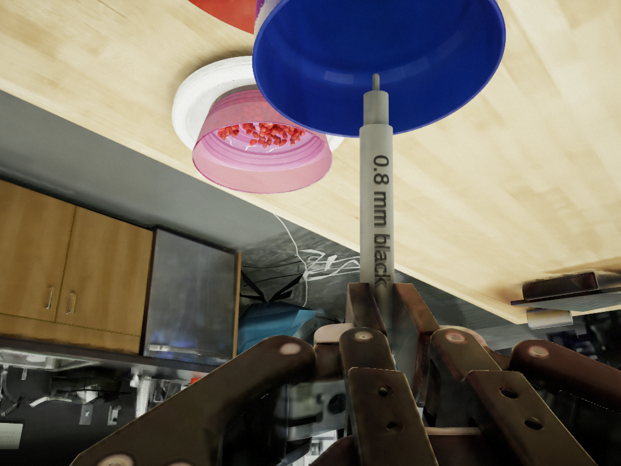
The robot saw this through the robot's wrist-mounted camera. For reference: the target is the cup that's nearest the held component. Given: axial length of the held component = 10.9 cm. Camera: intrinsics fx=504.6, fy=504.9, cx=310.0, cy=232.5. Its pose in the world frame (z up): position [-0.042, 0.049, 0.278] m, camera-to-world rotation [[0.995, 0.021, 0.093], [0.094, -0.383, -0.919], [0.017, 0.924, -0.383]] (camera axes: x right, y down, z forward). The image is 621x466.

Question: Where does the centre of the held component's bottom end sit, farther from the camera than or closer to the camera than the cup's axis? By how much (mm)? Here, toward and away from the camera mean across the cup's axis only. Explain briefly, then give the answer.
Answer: Leading end at (375, 73), cup at (375, 67)
Gap along the axis ≈ 2.3 mm
Pushed straight in, it lands at (375, 68)
Its miss has a component of 0.5 px farther from the camera
Scale that way ≈ 1.88 px/mm
Offset = 0.5 / 1.88 = 0.3 mm
Answer: Farther, 0.3 mm
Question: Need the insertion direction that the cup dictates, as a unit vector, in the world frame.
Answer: [0.00, 0.00, -1.00]
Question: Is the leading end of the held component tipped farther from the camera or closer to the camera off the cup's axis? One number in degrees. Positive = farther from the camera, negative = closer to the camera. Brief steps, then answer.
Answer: If it were straight, the held component would be seen about 50° from end-on
It's seen about 65° from end-on
Its rear end leans 65 - 50 = 15° farther from the camera, so its leading end points closer to the camera
Answer: -15
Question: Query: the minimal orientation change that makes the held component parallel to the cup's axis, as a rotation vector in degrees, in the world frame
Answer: [-15, 0, 0]
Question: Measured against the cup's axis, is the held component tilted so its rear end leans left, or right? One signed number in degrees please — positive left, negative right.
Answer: +4
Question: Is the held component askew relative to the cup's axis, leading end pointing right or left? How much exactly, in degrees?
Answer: Right, 4°
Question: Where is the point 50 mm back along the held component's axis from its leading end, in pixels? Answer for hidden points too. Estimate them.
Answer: (376, 211)
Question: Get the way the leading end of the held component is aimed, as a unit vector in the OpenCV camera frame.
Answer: [0.01, -0.99, 0.13]
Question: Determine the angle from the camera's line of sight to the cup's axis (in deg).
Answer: 50°
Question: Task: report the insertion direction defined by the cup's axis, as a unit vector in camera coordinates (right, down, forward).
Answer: [-0.02, -0.92, 0.38]
